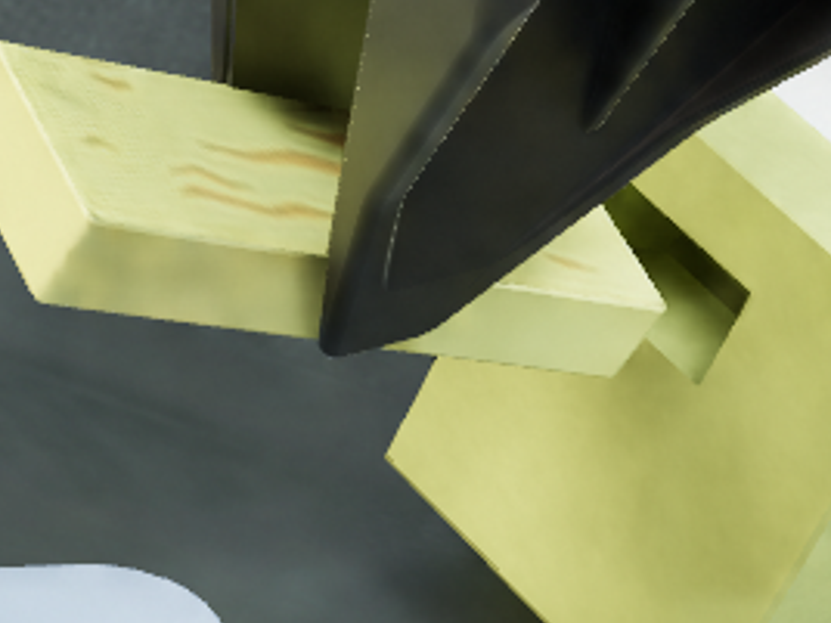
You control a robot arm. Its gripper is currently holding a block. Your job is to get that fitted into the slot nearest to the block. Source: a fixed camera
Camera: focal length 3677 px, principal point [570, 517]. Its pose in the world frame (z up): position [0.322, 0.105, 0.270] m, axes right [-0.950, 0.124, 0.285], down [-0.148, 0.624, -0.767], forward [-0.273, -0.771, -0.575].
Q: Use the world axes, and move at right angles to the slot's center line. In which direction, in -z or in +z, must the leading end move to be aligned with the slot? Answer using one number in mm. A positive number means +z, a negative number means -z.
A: -1.3

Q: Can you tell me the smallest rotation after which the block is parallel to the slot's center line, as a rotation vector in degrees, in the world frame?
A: [-2, 0, 7]

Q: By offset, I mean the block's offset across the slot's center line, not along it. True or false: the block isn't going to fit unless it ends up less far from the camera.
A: False

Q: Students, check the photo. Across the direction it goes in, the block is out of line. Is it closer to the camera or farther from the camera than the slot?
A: Closer

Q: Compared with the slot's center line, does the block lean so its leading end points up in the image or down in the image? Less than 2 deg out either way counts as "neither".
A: Down

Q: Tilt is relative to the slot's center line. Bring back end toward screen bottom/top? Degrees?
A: Toward screen bottom, 5°

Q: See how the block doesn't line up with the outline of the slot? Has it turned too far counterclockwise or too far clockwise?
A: clockwise

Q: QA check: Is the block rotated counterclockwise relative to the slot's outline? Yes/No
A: No

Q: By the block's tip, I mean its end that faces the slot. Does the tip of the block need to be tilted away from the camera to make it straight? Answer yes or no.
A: yes

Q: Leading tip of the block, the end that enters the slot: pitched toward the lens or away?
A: Toward the lens

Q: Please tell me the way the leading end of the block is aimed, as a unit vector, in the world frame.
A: [-0.88, -0.40, -0.25]

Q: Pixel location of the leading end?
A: [591, 264]

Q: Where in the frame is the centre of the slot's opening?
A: [648, 269]

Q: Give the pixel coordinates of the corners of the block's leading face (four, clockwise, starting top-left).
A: [567, 149], [671, 310], [615, 381], [515, 220]

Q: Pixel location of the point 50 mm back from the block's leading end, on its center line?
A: [229, 205]

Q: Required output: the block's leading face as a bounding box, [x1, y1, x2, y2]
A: [515, 149, 671, 381]

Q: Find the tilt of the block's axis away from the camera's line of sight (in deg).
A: 46 deg

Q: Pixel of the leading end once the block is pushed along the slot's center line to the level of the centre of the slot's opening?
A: [660, 266]
